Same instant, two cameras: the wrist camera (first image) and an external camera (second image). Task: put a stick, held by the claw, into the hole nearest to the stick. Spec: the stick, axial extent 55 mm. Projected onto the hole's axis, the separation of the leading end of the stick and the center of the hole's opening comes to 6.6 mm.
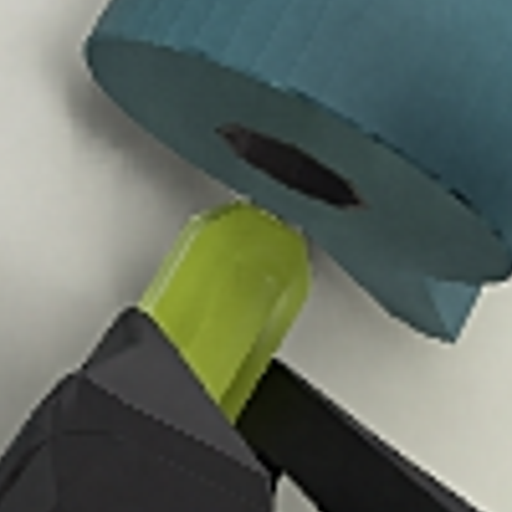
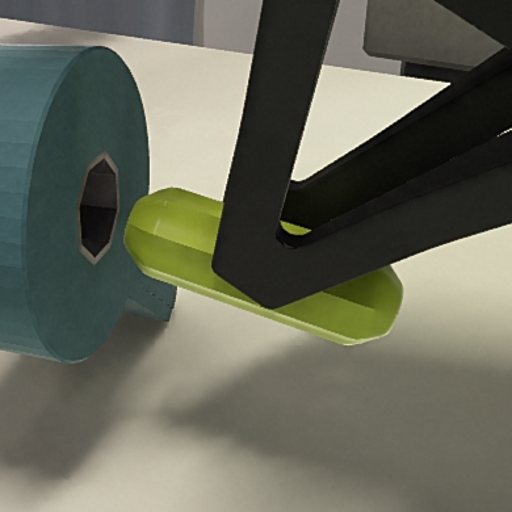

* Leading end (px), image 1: (271, 217)
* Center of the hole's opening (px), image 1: (292, 168)
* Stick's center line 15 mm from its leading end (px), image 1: (216, 312)
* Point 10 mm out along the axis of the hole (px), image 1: (258, 232)
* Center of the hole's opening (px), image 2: (99, 208)
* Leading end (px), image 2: (132, 221)
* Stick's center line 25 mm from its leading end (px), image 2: (247, 260)
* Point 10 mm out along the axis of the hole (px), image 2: (144, 212)
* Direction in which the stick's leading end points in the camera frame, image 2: [-0.92, -0.32, 0.22]
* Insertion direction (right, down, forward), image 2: [-0.92, -0.12, 0.37]
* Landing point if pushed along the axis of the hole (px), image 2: (103, 218)
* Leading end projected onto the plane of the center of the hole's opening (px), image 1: (293, 176)
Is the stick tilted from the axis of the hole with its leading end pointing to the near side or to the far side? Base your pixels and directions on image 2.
Near side
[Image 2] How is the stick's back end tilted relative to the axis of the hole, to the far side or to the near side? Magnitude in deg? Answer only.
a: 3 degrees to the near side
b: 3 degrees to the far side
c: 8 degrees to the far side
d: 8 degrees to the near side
c
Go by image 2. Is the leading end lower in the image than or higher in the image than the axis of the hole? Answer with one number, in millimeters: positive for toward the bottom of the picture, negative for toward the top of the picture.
2.1
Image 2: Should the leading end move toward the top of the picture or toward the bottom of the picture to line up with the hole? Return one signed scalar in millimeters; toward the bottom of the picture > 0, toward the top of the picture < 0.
-2.1
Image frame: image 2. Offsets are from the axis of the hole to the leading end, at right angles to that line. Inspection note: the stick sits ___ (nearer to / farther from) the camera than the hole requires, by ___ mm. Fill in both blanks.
Farther from, 2.8 mm
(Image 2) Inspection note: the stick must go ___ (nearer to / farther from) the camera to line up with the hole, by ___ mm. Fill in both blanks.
Nearer to, 2.8 mm
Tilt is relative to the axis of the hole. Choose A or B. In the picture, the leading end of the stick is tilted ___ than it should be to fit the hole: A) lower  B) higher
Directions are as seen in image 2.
B
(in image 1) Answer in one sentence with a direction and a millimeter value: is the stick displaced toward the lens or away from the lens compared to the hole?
It is displaced 3.5 mm away from the lens.
